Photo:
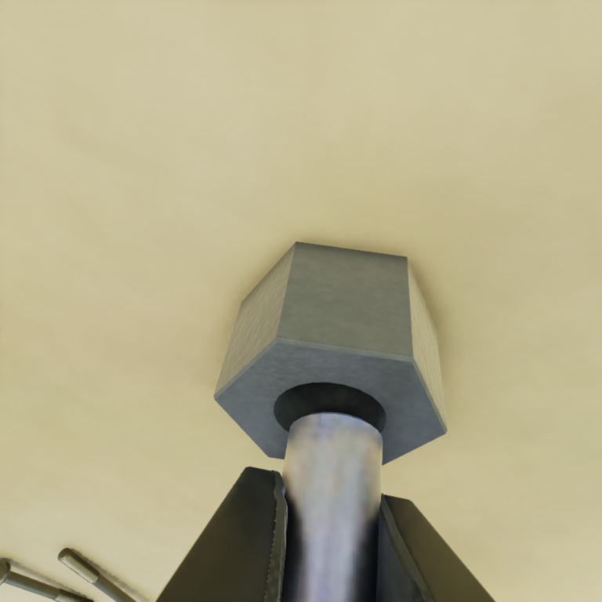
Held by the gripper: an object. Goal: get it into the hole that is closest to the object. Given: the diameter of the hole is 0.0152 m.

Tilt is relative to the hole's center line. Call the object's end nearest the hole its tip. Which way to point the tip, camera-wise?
Away from the camera.
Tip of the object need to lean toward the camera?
No
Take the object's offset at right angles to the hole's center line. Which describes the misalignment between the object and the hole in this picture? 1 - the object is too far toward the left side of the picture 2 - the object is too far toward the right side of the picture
2
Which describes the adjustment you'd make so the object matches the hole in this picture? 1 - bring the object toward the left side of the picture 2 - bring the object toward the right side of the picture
1
